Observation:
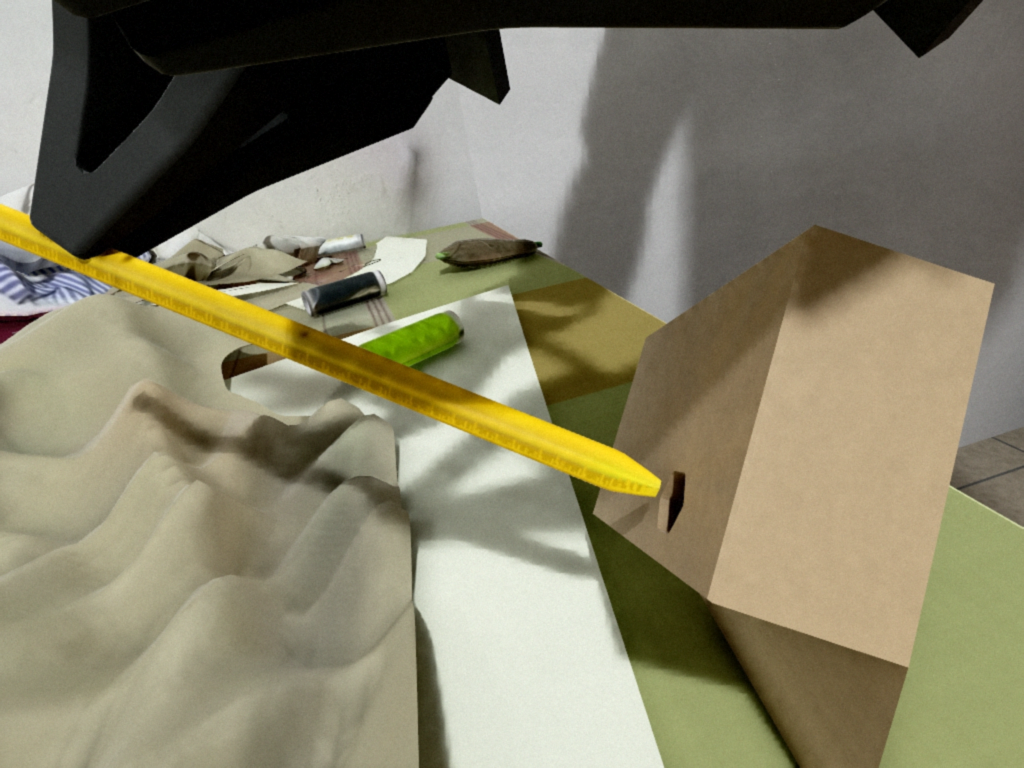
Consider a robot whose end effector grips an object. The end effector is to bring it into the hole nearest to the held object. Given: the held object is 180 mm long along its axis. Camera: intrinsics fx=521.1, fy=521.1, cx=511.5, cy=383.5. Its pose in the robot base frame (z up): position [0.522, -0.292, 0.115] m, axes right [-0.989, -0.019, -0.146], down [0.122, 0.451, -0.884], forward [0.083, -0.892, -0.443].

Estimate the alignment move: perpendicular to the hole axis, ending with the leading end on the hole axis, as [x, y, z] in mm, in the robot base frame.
[0.3, 2.0, -0.1]
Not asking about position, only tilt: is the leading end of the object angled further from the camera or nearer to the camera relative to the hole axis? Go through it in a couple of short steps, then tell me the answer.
If it were straight, the object would be seen about 72° from end-on
It's seen about 79° from end-on
Its tail end leans 79 - 72 = 7° further from the camera, so its leading end points nearer to the camera
=> Nearer
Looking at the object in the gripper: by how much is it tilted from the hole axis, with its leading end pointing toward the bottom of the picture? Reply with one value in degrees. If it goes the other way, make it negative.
4
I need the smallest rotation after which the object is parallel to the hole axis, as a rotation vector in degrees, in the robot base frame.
[-4, -1, 8]
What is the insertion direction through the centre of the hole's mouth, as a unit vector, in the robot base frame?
[-0.90, 0.12, -0.42]
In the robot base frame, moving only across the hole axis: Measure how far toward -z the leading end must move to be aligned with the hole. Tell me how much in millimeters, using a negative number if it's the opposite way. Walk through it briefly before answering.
Move toward the bottom of the picture ≈ 1.3 mm, along [0.41, 0.53, -0.74]
Move further from the camera ≈ -1.5 mm, along [0.13, -0.84, -0.53]
z: 1.3 × -0.74 + -1.5 × -0.53 = -0.2 mm
=> 0.2
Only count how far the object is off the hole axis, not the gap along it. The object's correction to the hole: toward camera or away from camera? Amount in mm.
Toward camera, 1.5 mm.
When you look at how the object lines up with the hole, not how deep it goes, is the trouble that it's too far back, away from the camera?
Yes
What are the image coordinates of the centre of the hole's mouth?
[671, 501]
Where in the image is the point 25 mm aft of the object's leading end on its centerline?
[523, 434]
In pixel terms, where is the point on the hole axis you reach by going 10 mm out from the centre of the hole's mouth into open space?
[614, 482]
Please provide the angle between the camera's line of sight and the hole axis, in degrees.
70°
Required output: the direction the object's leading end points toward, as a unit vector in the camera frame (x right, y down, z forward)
[0.92, 0.36, -0.14]
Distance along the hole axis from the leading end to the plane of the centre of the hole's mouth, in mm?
1.9 mm
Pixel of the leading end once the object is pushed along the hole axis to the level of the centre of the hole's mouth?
[670, 492]
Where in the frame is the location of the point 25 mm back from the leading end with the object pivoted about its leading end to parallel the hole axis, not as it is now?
[520, 443]
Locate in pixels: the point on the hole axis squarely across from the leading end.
[660, 497]
